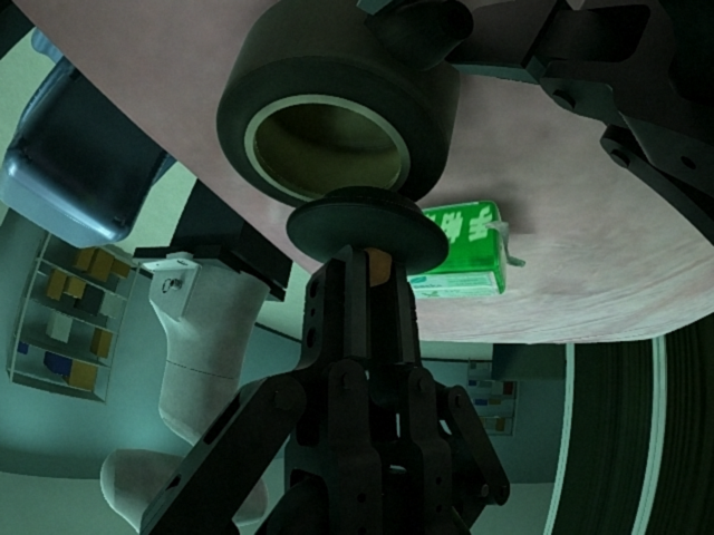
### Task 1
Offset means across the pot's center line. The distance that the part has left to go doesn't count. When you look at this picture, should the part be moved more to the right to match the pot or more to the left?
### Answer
left
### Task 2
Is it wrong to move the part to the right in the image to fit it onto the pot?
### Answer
Yes
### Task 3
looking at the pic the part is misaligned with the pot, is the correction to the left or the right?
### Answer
to the left
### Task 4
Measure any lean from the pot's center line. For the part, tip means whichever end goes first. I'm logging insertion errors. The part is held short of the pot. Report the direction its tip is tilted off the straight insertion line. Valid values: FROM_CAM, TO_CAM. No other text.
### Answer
TO_CAM
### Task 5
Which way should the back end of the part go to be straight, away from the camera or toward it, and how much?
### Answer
Toward the camera, 2 degrees.
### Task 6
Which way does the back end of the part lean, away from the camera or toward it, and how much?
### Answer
Away from the camera, 2 degrees.
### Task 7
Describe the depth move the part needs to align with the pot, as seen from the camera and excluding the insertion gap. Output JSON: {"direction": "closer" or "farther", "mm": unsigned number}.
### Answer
{"direction": "closer", "mm": 15.9}
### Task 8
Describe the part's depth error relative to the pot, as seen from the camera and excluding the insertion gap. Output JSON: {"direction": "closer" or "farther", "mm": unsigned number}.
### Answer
{"direction": "farther", "mm": 15.9}
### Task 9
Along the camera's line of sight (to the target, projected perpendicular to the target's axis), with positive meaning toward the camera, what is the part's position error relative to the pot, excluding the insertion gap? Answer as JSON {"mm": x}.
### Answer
{"mm": -15.9}
